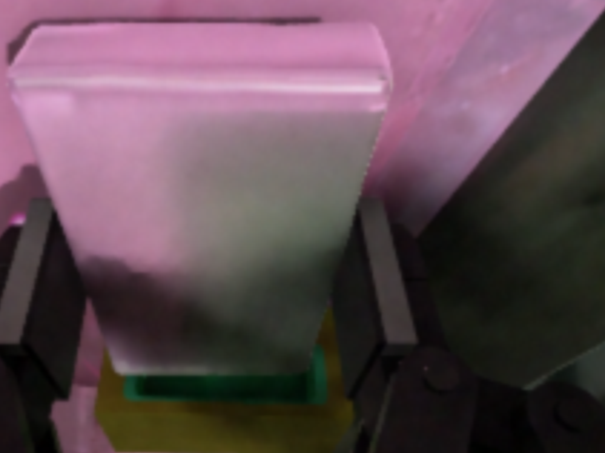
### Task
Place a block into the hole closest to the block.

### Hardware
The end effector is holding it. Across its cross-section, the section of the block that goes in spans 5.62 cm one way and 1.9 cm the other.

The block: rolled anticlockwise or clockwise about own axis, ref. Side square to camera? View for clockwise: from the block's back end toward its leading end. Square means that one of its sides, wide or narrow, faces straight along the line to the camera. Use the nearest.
Clockwise
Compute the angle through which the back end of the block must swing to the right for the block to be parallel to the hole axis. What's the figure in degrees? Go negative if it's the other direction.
+1
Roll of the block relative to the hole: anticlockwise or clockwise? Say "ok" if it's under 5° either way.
ok
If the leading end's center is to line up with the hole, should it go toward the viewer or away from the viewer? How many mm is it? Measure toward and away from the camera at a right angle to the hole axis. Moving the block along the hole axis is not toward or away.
0.6 mm away
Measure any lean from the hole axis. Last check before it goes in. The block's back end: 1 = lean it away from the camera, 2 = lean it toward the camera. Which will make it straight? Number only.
2
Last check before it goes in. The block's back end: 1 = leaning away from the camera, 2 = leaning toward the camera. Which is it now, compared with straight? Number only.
1
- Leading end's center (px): (211, 350)
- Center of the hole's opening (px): (226, 370)
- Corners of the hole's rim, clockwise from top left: (140, 342), (312, 346), (317, 400), (133, 396)
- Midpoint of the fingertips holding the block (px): (207, 237)
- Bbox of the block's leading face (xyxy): [115, 326, 307, 377]
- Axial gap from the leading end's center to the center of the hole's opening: 12.9 mm
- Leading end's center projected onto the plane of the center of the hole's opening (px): (211, 371)
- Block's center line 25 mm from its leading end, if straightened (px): (210, 298)
